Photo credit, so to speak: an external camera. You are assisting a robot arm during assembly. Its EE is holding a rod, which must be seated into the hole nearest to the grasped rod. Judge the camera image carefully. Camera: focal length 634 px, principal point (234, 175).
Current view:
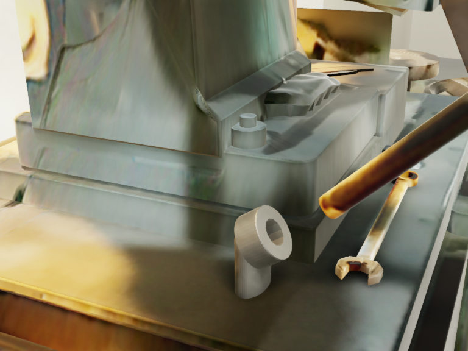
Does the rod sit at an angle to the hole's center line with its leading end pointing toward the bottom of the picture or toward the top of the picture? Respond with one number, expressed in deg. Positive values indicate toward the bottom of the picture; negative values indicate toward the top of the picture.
9.6
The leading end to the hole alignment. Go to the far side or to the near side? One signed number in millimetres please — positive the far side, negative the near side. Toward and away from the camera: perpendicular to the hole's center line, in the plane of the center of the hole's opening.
0
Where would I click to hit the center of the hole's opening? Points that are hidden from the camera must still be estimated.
(274, 232)
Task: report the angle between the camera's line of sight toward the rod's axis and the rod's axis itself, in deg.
62.4°
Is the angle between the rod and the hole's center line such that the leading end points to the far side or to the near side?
Far side
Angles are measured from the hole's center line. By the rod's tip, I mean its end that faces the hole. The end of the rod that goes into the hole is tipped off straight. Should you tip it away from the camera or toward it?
toward
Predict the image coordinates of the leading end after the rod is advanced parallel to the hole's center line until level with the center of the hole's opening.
(273, 231)
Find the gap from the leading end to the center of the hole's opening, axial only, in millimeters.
33 mm
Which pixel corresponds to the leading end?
(328, 207)
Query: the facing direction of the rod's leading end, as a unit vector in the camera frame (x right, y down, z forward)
[-0.65, 0.53, 0.54]
